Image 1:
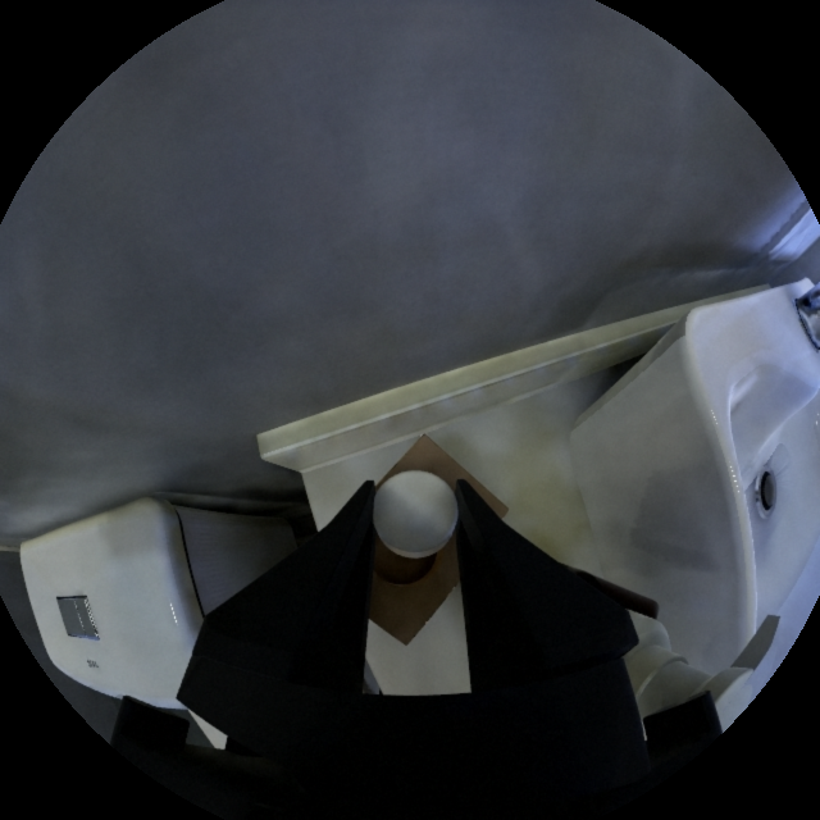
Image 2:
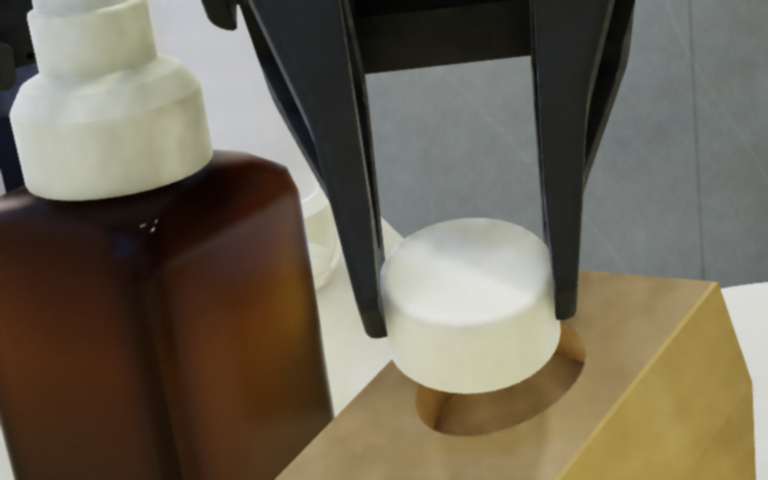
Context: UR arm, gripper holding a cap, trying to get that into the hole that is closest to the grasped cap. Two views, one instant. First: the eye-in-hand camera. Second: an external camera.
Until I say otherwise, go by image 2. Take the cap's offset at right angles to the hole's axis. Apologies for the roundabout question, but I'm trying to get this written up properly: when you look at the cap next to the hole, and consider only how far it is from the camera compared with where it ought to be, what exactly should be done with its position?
Move it farther from the camera

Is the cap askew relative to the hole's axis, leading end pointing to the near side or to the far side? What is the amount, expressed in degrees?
12 deg to the far side

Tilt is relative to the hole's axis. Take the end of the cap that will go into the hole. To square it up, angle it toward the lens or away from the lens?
Toward the lens

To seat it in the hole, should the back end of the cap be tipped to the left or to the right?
left
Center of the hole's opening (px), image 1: [406, 548]
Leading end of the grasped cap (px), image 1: [415, 519]
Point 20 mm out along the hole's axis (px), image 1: [419, 548]
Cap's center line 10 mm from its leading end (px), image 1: [415, 512]
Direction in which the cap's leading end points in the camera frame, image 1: [0.02, 0.57, 0.82]
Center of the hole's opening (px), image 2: [499, 375]
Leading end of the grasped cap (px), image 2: [473, 333]
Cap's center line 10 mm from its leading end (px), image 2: [468, 289]
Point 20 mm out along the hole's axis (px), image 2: [461, 290]
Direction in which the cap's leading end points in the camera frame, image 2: [0.12, 0.79, 0.60]
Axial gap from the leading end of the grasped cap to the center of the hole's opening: 17.5 mm
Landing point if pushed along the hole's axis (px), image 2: [507, 409]
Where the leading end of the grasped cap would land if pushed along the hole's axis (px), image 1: [404, 523]

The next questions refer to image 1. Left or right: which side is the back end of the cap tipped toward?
Left

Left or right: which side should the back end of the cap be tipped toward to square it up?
Right
